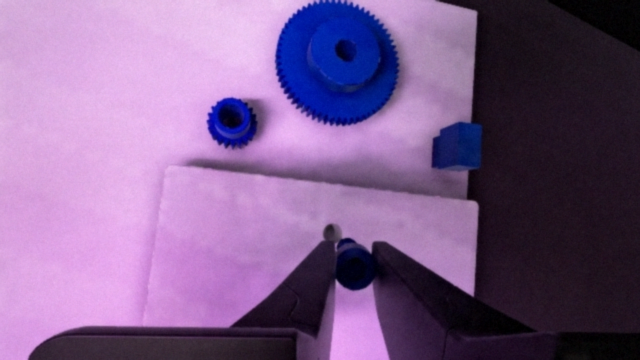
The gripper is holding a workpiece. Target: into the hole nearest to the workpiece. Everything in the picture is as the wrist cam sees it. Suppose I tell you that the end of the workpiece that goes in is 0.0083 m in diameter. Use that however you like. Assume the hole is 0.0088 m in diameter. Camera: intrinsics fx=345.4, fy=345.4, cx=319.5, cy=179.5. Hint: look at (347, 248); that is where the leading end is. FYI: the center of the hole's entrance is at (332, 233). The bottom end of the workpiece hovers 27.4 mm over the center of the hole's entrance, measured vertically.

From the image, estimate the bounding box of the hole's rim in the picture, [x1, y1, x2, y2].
[323, 223, 342, 243]

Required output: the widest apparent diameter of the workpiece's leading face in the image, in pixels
22 px

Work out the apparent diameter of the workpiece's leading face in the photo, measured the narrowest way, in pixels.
22 px

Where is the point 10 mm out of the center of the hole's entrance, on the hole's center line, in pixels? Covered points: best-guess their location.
(338, 235)

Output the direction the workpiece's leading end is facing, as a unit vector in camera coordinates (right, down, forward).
[0.00, -0.01, 1.00]

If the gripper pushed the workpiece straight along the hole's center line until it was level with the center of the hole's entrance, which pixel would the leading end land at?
(329, 241)

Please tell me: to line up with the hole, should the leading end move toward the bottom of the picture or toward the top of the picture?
up

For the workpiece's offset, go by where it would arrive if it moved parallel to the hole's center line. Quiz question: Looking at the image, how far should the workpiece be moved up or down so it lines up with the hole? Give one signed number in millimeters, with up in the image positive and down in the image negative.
+3.7 mm

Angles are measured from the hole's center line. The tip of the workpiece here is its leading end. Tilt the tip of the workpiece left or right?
Left

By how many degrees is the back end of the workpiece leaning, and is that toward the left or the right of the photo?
12°, toward the left.

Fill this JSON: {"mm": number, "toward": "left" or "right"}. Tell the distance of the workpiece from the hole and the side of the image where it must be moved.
{"mm": 1.5, "toward": "right"}

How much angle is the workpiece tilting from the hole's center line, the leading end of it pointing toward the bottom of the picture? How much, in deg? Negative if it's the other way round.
-6

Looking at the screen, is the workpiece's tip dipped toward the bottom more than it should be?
No
